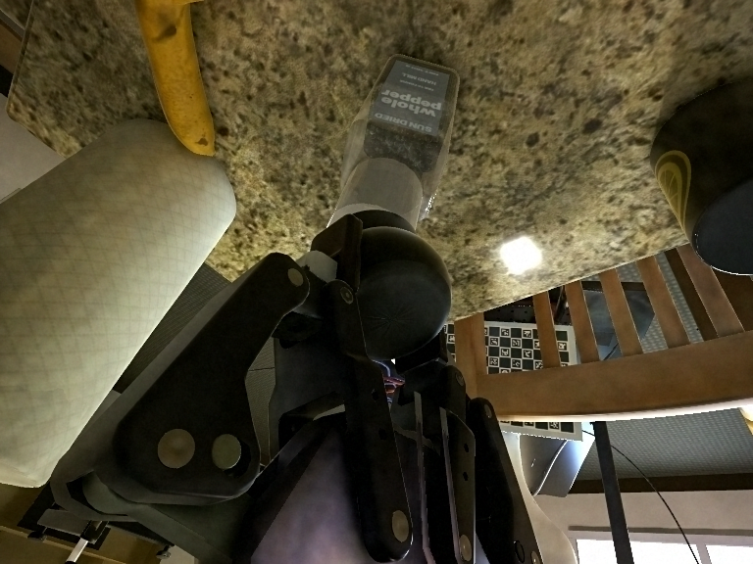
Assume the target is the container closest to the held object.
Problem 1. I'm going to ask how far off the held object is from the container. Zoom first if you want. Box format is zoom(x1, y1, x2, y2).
zoom(270, 150, 470, 350)
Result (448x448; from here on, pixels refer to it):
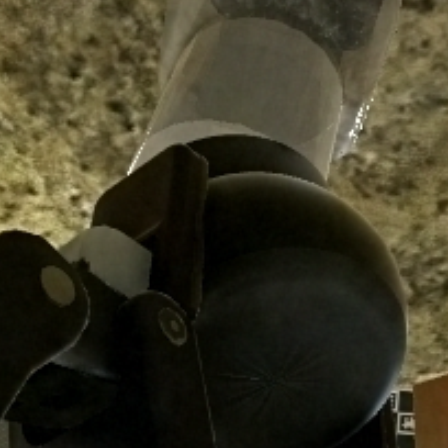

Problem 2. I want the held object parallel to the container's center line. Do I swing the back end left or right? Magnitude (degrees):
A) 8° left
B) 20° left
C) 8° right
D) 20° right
B

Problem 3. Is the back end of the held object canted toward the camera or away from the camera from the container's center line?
toward

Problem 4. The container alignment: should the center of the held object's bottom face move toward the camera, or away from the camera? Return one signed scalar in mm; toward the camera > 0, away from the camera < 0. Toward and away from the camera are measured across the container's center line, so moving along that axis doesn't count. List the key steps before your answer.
Leading end at [224, 243], container at [221, 202]
Gap along the axis ≈ 14.0 mm
Pushed straight on, it lands at [238, 199]
Its miss has a component of 8.0 px toward the camera
Scale that way ≈ 3.51 px/mm
Offset = 8.0 / 3.51 = 2.3 mm
Final answer: -2.3

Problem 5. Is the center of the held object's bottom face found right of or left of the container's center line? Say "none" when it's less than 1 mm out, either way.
right

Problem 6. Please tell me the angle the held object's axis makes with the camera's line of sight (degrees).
33

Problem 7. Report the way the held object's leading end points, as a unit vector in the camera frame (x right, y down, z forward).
[-0.21, -0.56, 0.80]

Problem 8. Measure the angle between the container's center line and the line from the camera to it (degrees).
42

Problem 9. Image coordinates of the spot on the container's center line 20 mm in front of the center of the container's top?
[199, 266]

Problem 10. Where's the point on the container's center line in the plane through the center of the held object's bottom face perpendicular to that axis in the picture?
[206, 246]
